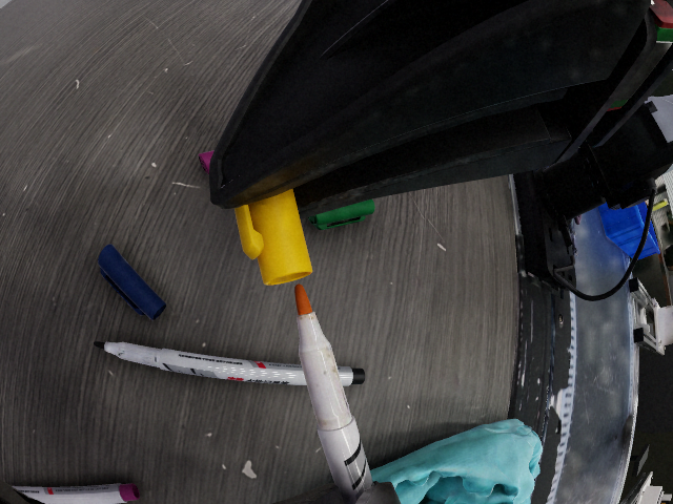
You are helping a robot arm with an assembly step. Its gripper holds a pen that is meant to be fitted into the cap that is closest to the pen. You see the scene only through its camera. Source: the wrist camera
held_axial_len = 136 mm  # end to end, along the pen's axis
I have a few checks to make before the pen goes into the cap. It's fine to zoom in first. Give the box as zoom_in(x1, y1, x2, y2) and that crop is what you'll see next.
zoom_in(220, 240, 360, 380)
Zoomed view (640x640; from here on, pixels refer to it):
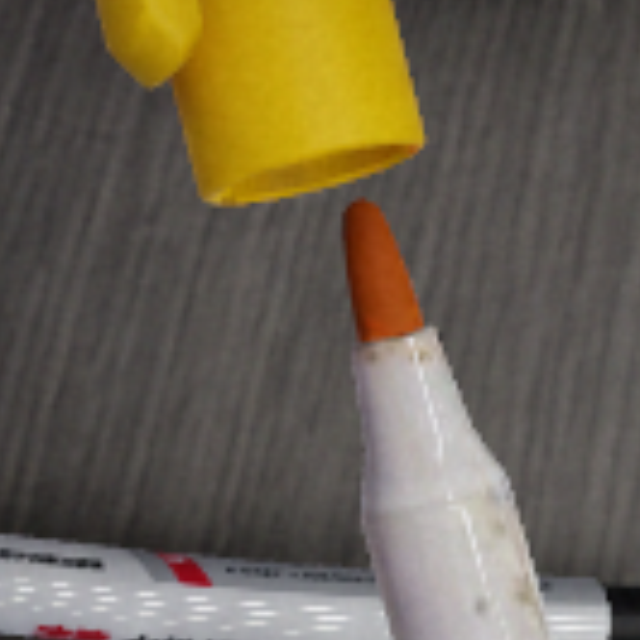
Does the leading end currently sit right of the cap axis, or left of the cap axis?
right
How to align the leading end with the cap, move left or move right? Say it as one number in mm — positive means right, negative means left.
-1.8
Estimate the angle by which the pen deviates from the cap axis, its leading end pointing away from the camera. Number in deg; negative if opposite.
-4.3
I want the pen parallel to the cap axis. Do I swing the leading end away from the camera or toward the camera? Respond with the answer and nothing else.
away
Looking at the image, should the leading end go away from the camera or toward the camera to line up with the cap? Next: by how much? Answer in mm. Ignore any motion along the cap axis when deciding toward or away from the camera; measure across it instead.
toward, 8.4 mm
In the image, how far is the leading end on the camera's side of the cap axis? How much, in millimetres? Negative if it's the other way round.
-8.4
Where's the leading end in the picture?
(358, 199)
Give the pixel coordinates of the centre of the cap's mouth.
(314, 175)
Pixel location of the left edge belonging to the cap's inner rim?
(219, 199)
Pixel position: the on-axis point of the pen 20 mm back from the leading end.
(452, 564)
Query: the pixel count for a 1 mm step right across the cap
21.6
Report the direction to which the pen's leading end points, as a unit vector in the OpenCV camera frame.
[-0.24, -0.96, 0.12]
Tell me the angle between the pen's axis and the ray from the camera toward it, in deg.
87.5°
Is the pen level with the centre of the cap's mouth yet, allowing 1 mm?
yes
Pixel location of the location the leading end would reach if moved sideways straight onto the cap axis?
(317, 187)
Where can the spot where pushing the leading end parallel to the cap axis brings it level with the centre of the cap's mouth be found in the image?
(355, 188)
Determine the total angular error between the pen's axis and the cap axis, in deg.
4.5°
